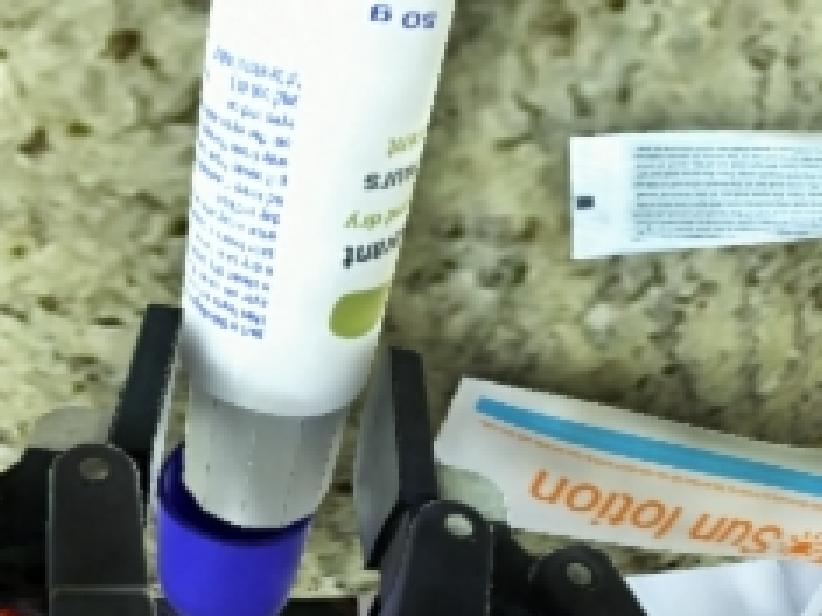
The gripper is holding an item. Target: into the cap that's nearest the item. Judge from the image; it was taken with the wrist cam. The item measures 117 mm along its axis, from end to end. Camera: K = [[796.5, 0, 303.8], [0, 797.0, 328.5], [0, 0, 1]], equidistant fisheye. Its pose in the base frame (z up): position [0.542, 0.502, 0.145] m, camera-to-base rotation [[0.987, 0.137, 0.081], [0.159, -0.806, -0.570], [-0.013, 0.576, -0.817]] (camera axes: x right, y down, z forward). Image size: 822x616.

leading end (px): (256, 471)
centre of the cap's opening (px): (239, 484)
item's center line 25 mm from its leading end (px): (270, 385)
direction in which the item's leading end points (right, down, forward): [-0.15, 0.80, 0.58]
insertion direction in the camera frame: [-0.16, 0.81, 0.56]
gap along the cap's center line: 0.72 cm
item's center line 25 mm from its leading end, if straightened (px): (271, 383)
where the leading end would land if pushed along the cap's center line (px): (252, 493)
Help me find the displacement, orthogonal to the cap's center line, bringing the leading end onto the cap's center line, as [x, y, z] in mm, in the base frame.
[-3.1, 0.0, -2.5]
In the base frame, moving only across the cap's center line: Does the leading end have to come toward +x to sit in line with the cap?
no
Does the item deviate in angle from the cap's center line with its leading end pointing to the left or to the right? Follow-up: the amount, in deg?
0 degrees
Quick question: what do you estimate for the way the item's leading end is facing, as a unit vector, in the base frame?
[0.01, -1.00, -0.01]
